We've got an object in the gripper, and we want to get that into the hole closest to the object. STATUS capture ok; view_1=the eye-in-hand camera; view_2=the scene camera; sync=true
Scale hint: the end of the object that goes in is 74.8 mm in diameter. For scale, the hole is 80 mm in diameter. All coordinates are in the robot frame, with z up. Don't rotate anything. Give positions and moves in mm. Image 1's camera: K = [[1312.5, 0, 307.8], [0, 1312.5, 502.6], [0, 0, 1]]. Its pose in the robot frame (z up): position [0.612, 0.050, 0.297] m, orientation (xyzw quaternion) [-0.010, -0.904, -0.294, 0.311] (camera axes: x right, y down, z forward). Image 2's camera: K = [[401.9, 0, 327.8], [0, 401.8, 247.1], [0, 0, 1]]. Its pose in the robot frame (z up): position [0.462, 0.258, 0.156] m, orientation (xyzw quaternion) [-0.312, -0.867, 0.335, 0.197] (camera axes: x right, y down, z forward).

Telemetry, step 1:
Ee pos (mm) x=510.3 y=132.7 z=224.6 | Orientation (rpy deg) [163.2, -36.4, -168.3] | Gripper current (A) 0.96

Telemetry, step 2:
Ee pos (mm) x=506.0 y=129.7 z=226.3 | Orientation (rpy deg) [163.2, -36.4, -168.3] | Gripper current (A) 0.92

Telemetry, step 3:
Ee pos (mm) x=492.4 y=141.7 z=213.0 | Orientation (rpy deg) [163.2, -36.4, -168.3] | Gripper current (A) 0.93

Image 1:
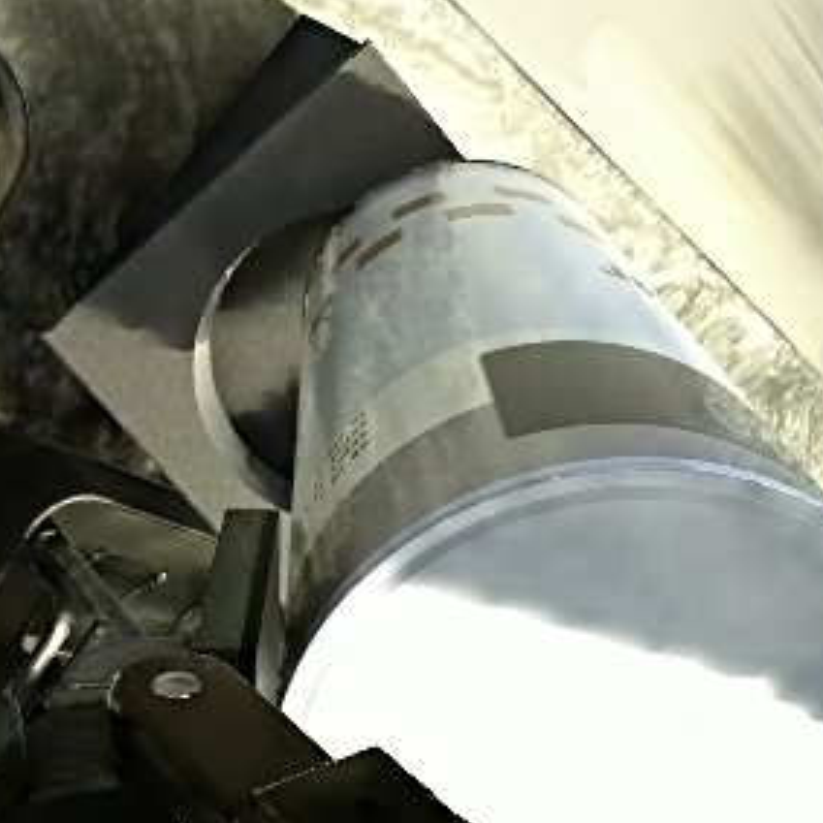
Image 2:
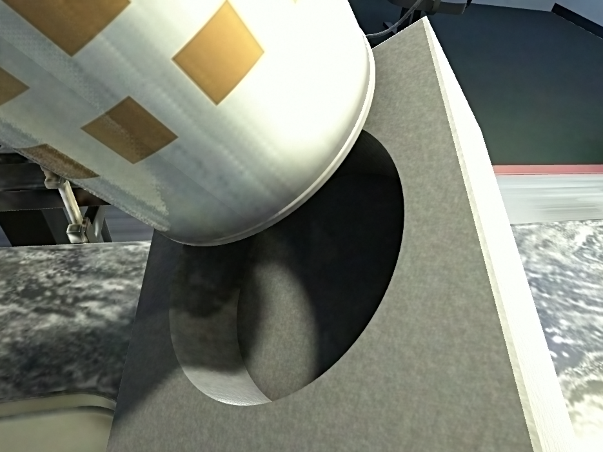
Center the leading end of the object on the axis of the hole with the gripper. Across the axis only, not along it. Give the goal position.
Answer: x=513.0 y=161.3 z=201.8
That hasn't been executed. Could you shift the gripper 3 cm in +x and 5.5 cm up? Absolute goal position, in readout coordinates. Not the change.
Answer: x=522.4 y=141.7 z=268.0
